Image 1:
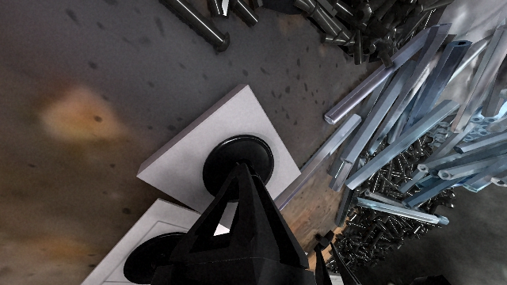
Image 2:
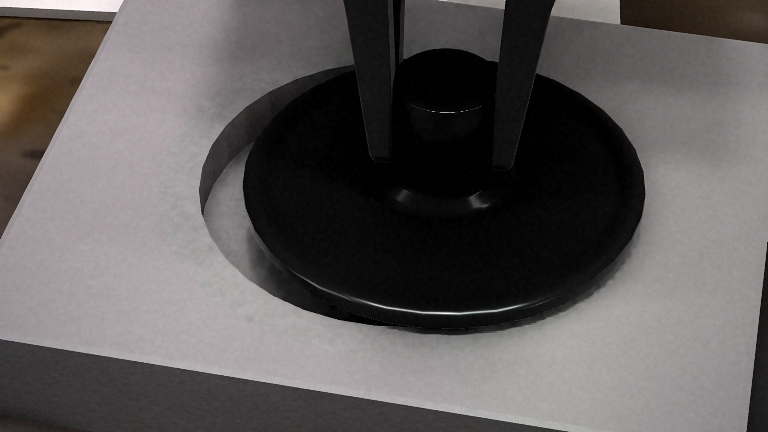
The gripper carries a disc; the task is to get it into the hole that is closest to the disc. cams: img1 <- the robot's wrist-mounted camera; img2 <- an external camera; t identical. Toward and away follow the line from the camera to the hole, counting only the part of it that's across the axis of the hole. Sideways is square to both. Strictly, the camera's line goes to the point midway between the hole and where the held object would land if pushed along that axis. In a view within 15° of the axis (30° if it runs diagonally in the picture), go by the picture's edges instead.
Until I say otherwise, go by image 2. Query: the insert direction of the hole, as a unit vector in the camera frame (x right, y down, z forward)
[-0.01, 0.74, 0.67]
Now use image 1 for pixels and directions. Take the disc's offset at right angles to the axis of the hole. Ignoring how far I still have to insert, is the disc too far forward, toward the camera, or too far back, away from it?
It's too far forward.
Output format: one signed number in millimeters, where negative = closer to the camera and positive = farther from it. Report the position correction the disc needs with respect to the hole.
9
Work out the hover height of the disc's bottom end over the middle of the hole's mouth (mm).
1 mm
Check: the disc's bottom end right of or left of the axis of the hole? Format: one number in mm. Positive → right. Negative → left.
0
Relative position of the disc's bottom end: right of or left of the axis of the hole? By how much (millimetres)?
0 mm
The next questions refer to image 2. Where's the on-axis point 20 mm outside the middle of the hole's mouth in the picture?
(401, 103)
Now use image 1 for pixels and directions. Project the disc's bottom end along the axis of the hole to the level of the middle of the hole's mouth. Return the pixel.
(240, 168)
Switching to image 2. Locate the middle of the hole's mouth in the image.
(400, 184)
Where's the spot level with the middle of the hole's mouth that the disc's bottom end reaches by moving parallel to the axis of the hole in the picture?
(443, 193)
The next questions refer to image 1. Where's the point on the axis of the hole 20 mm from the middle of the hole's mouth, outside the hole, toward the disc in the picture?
(252, 184)
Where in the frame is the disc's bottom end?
(240, 168)
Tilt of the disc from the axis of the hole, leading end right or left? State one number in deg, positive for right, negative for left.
0
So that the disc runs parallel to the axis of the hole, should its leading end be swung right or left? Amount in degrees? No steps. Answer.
0°
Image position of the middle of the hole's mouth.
(244, 173)
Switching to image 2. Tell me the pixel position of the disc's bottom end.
(443, 190)
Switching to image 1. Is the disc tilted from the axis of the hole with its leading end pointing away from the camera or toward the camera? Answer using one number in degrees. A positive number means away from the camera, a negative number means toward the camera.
-1
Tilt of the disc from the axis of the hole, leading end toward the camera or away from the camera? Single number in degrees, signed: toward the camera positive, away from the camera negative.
1
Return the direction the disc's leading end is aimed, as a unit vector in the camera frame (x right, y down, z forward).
[-0.43, -0.37, 0.82]
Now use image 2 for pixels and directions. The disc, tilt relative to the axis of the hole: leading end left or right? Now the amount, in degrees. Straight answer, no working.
right, 1°
